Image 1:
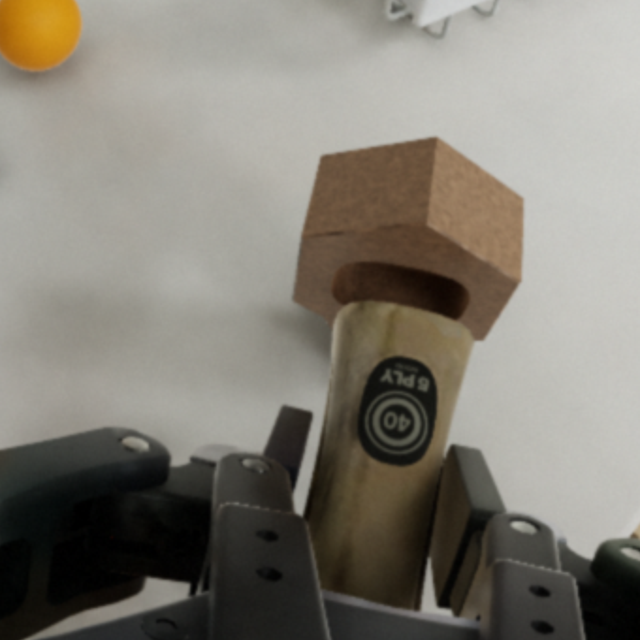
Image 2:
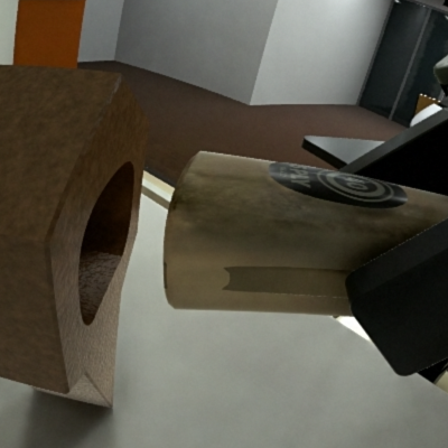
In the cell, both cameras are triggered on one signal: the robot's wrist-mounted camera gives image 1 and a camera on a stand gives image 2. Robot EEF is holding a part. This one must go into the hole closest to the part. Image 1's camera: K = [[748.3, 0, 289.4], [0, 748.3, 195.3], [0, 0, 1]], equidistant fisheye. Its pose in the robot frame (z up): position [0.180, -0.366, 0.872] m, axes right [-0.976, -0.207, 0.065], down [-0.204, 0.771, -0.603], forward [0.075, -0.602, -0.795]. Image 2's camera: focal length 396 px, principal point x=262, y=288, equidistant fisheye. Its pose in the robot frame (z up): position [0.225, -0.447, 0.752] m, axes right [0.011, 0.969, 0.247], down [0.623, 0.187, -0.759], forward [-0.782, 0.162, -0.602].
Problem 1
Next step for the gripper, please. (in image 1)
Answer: Swing the part's tail end 2° to the right and 8° away from the viewer, pivoting on its leading end. Shift the part 0.2 cm to the left and 0.5 cm away from the viewer. Then slide it straight in.
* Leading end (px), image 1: x=404, y=332
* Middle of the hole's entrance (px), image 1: x=400, y=293
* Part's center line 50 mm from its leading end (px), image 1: x=363, y=522
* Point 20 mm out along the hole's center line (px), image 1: x=389, y=363
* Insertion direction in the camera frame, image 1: [0.21, -0.77, 0.60]
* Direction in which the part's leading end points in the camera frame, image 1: [0.25, -0.67, 0.69]
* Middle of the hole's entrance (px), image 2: x=109, y=235
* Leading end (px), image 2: x=180, y=221
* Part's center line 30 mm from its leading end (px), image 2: x=334, y=240
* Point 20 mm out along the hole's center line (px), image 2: x=207, y=253
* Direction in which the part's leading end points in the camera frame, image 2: [-0.99, -0.12, -0.04]
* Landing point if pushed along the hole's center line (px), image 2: x=113, y=209
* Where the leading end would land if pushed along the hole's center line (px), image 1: x=411, y=285
